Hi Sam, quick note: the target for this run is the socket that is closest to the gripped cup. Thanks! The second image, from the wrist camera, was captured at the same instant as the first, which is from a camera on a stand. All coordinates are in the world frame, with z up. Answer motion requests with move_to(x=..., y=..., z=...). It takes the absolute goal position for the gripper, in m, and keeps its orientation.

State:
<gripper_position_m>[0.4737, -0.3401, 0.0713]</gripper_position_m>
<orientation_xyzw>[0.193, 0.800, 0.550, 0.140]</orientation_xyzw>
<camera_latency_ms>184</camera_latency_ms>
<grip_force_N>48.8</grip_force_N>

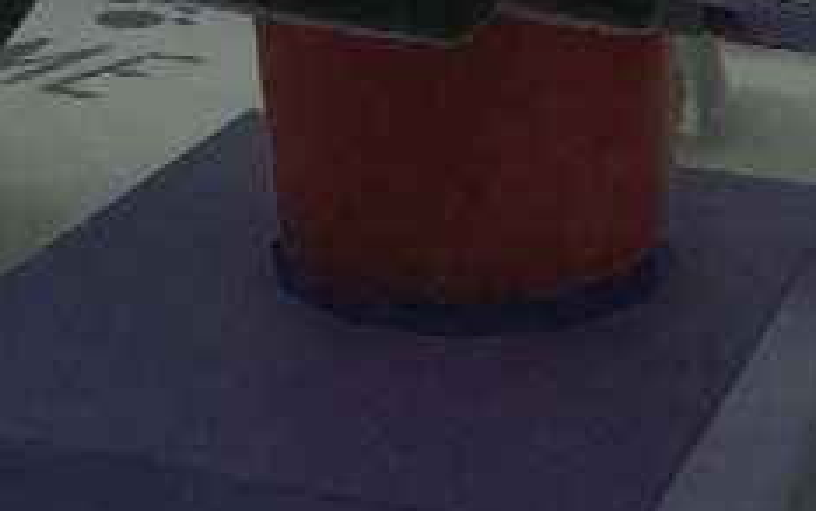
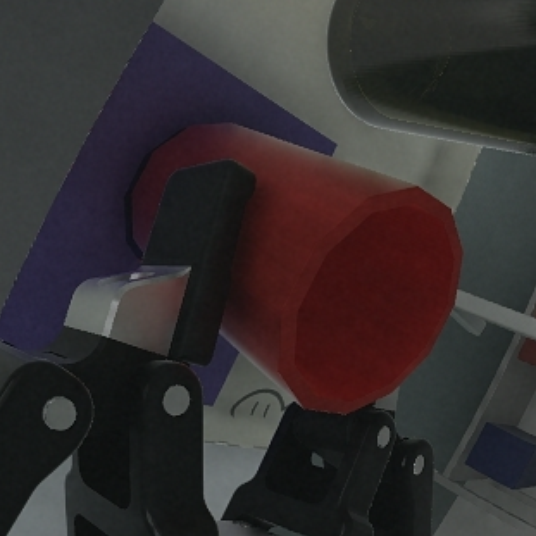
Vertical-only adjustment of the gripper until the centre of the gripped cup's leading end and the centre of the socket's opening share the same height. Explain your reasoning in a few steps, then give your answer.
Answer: Now at [0.4737, -0.3401, 0.0713]
Move by [0.0000, 0.0000, -0.0037]
x: 0.4737 + 0.0000 = 0.4737
y: -0.3401 + 0.0000 = -0.3401
z: 0.0713 - 0.0037 = 0.0676
=> move_to(x=0.4737, y=-0.3401, z=0.0676)
